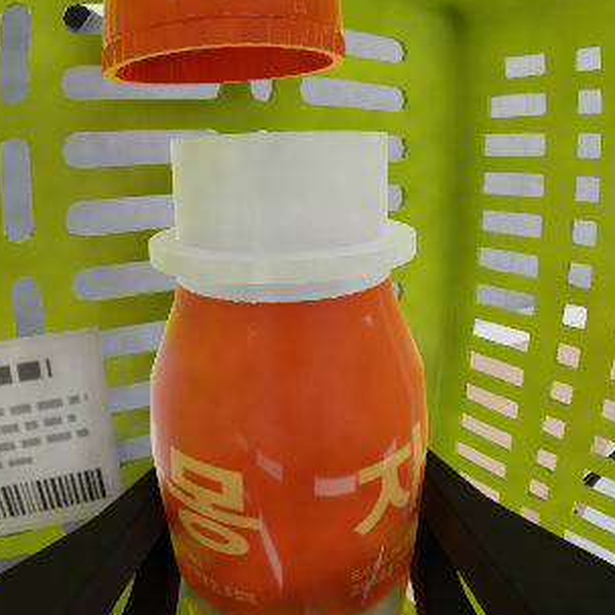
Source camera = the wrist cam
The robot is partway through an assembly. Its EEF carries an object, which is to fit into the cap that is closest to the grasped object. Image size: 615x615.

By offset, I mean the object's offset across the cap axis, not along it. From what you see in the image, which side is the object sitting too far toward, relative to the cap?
The right
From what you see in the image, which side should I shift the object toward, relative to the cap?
The left
